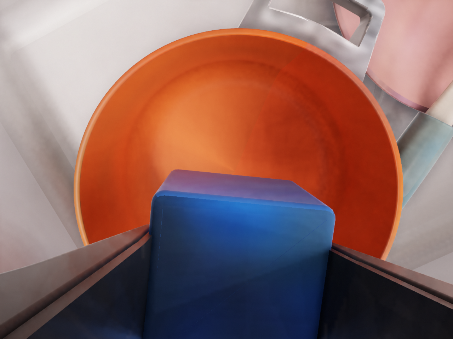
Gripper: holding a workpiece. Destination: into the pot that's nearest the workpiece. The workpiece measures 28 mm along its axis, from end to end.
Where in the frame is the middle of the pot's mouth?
(238, 200)
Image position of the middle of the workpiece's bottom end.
(226, 234)
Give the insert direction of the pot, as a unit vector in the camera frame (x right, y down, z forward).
[0.00, -0.17, 0.99]
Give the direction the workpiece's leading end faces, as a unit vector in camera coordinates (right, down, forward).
[-0.05, -0.13, 0.99]
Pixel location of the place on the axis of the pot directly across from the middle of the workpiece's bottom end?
(239, 212)
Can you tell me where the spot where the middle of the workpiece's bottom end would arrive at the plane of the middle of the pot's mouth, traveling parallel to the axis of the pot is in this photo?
(226, 220)
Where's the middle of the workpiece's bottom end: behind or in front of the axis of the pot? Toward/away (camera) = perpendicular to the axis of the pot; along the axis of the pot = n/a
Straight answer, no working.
behind
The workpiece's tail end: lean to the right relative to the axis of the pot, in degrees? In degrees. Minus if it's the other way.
3
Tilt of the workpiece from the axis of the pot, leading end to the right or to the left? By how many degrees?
left, 3°
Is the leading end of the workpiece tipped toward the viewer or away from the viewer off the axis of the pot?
away
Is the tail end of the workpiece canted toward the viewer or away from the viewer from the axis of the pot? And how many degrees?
toward, 2°
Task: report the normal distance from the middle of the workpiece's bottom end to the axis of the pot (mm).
6.0 mm
